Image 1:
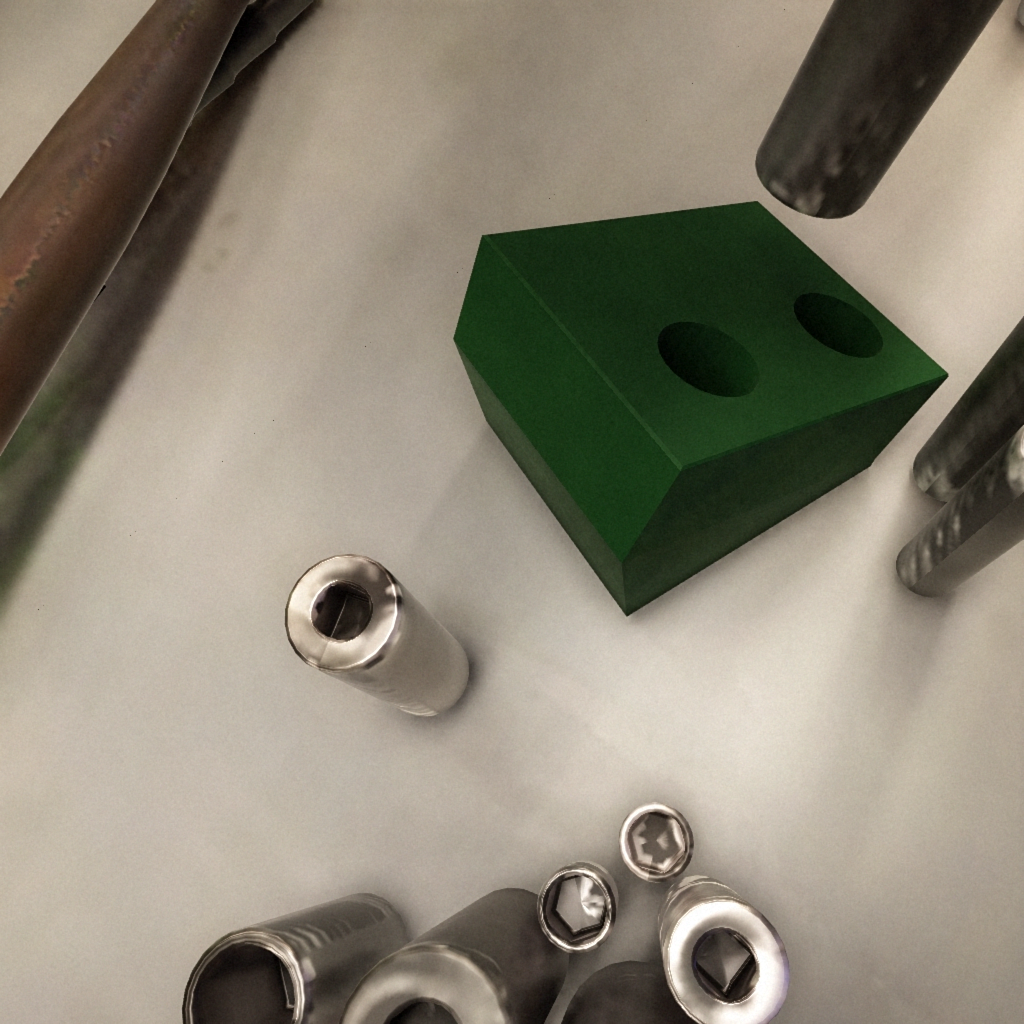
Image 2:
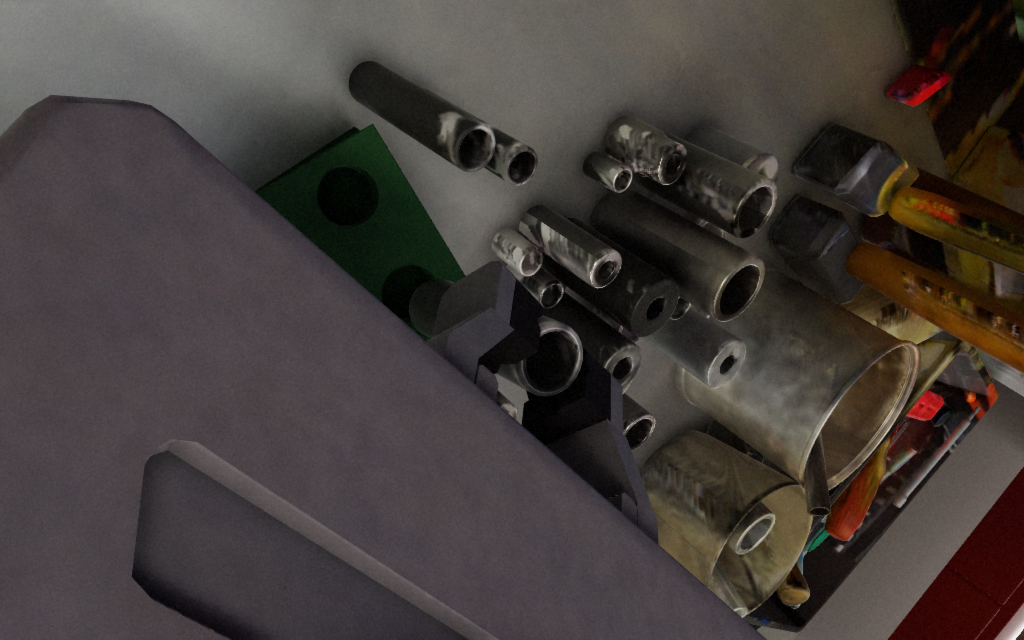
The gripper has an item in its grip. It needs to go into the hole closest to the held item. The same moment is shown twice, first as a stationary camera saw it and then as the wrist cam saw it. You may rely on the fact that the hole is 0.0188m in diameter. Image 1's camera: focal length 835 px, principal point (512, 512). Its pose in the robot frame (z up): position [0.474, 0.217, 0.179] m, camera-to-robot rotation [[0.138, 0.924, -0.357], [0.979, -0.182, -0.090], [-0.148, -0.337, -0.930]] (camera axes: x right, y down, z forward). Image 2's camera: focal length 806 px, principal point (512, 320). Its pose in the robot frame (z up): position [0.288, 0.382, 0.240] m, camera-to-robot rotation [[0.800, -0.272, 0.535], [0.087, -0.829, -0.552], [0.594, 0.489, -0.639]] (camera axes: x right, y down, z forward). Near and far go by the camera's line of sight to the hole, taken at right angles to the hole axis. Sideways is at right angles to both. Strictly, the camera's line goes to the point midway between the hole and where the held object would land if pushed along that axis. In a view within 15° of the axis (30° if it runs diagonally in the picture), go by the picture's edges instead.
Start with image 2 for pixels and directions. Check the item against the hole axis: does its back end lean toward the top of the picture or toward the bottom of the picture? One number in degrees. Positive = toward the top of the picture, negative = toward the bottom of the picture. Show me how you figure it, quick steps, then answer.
Leading end at (435, 307)
50 mm back along its center line: (523, 347)
If it were straight, that would be at (490, 332)
The difference has a component of 17.9 px toward the bottom of the picture
At about 4.33 px/mm, that's 17.9 / 4.33 = 4.1 mm
Its back end leans asin(4.1 / 50) = 5° that way, so its leading end points toward the top of the picture
=> -5

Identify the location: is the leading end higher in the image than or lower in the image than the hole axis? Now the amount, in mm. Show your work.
Leading end at (435, 307), hole at (410, 293)
Gap along the axis ≈ 33.2 mm
Pushed straight in, it lands at (409, 295)
Its miss has a component of 1.6 px toward the bottom of the picture
Scale that way ≈ 3.09 px/mm
Offset = 1.6 / 3.09 = 0.5 mm
=> Lower, 0.5 mm

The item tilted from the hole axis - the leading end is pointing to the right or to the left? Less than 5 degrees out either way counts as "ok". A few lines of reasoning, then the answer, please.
Leading end at (435, 307)
50 mm back along its center line: (523, 347)
If it were straight, that would be at (490, 332)
The difference has a component of 33.9 px to the right
At about 4.14 px/mm, that's 33.9 / 4.14 = 8.2 mm
Its back end leans asin(8.2 / 50) = 9° that way, so its leading end points to the left
=> Left
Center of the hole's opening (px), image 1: (708, 358)
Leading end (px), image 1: (808, 180)
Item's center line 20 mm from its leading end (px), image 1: (888, 44)
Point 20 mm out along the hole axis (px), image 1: (766, 260)
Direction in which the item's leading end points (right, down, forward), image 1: [-0.18, 0.49, 0.85]
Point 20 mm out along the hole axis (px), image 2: (425, 300)
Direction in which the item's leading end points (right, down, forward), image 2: [-0.49, -0.20, 0.85]
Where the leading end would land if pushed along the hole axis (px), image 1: (705, 356)

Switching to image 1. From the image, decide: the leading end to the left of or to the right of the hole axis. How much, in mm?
Left, 0.6 mm
